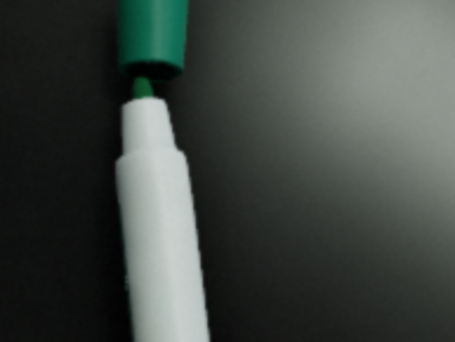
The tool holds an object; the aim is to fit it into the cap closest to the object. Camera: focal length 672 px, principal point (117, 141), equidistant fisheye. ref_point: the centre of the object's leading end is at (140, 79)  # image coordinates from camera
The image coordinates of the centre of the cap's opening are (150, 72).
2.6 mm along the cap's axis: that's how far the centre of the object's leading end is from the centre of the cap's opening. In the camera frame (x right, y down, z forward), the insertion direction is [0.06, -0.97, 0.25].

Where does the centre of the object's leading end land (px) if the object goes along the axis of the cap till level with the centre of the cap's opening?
(141, 69)
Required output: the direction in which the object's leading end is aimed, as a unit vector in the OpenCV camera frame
[-0.10, -0.95, 0.28]
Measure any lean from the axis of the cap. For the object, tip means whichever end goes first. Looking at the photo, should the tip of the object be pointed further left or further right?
It should be pointed further right.
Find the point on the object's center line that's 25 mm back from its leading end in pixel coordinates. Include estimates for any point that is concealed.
(151, 174)
